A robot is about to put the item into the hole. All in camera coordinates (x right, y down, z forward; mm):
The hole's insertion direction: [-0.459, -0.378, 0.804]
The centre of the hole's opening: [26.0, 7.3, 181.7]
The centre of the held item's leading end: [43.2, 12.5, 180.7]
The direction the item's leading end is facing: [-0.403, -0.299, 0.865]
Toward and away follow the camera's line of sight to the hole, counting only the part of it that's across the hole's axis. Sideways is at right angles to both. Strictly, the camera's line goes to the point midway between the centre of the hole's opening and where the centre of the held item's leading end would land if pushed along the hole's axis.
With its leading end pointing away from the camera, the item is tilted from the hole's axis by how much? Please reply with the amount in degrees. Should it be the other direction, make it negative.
+6
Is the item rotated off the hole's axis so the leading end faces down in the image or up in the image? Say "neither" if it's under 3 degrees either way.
neither
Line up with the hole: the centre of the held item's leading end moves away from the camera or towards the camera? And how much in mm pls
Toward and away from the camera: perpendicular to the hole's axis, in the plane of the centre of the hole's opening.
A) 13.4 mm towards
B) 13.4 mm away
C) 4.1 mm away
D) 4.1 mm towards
A
